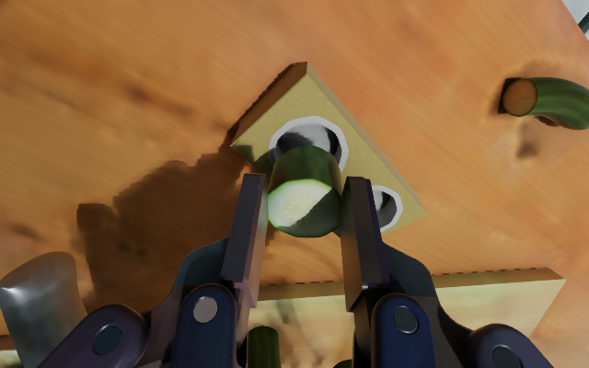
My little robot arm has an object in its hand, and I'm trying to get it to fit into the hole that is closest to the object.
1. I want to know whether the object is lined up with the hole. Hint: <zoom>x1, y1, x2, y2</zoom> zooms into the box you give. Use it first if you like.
<zoom>250, 70, 420, 240</zoom>
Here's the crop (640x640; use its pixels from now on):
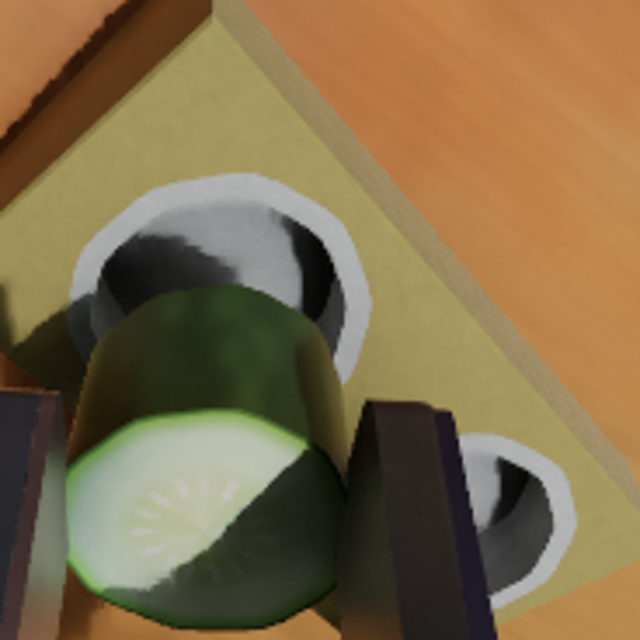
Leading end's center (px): x=212, y=398
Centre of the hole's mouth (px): x=219, y=317
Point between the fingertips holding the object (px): x=207, y=453
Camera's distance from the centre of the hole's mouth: 12.5 cm
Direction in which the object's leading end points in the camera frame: [0.08, -0.61, 0.79]
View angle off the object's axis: 35.6 degrees
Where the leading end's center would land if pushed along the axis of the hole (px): x=215, y=334
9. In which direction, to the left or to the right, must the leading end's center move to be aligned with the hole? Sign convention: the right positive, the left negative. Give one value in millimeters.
0.4
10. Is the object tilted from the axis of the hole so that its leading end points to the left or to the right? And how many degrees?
Right, 1.0 degrees
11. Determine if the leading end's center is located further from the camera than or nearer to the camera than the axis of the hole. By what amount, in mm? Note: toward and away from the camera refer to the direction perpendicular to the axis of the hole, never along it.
Further, 2.7 mm
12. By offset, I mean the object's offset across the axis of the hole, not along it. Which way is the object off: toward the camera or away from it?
Away from the camera, 2.7 mm.
